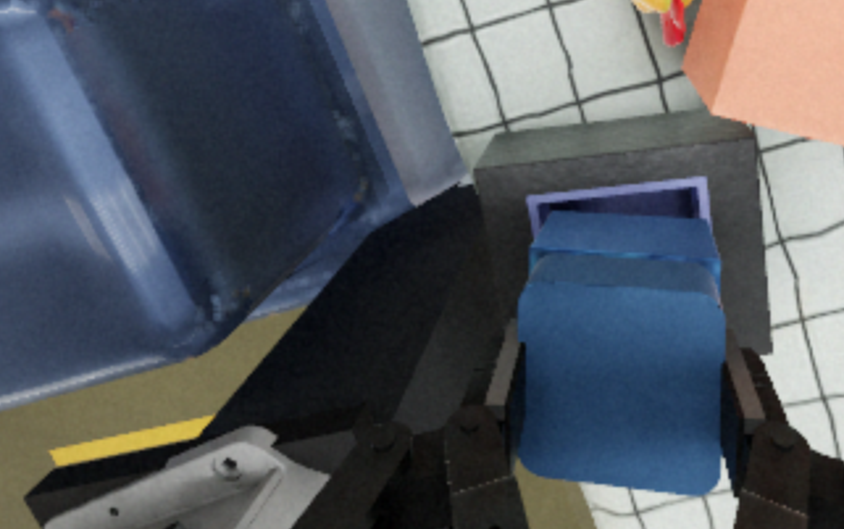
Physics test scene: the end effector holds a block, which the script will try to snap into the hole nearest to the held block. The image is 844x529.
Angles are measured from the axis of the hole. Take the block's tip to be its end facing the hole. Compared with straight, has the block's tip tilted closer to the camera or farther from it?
Farther from the camera.
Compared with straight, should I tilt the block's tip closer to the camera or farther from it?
Closer to the camera.
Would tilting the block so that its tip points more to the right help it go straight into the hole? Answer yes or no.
no
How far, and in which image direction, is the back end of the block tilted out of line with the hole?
4° to the left
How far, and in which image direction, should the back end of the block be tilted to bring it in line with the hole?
4° to the right
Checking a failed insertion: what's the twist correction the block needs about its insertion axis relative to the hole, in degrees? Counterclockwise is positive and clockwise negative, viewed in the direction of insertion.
8°
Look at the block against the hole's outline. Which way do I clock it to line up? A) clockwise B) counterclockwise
B
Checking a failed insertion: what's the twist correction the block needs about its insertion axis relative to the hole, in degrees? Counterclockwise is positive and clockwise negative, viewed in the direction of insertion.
8°
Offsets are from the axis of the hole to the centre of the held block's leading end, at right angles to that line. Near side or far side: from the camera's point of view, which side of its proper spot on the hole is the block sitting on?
Far side
